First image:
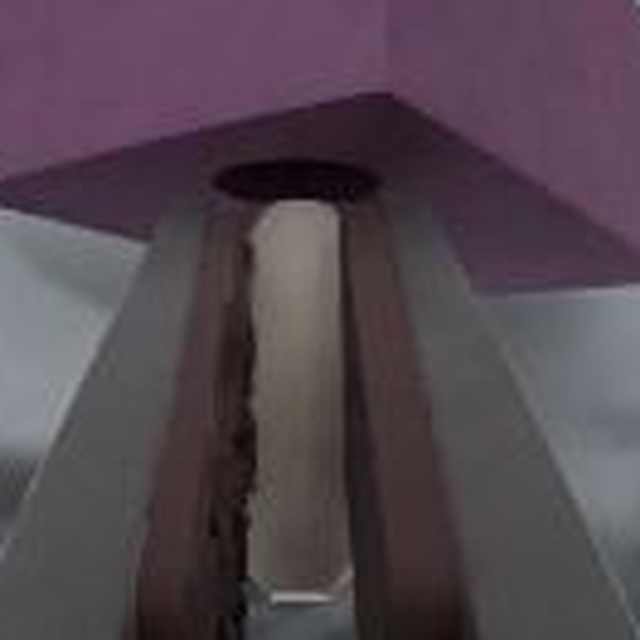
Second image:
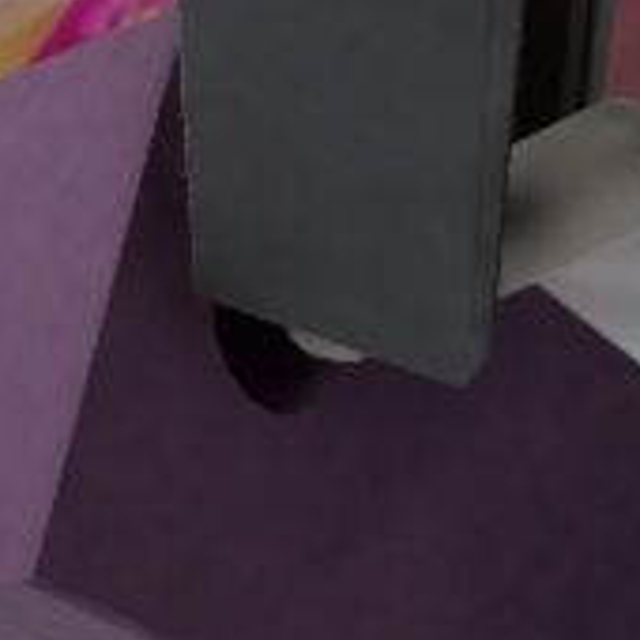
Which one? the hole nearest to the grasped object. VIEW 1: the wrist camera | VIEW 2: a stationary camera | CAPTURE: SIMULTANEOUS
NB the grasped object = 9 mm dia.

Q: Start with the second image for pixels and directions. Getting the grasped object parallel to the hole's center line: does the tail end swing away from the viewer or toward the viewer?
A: away
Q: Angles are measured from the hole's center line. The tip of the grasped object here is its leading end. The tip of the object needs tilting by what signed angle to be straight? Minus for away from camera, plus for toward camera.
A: +5°
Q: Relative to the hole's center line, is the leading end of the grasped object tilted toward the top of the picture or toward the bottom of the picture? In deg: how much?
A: 11° down
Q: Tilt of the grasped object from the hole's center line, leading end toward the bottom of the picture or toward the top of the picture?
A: down
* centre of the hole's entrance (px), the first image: (296, 183)
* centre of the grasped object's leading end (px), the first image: (299, 212)
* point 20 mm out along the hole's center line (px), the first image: (295, 416)
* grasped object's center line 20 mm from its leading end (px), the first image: (299, 438)
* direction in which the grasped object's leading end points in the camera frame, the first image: [0.01, -0.99, 0.15]
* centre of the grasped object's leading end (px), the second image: (308, 314)
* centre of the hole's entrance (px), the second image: (281, 318)
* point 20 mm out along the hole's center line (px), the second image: (501, 278)
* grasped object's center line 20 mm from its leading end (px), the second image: (506, 221)
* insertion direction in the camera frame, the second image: [-0.66, 0.16, 0.73]
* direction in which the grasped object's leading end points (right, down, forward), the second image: [-0.56, 0.33, 0.76]
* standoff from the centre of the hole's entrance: 2 mm
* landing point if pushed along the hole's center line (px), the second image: (284, 319)
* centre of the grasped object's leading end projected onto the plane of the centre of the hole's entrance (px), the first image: (299, 183)
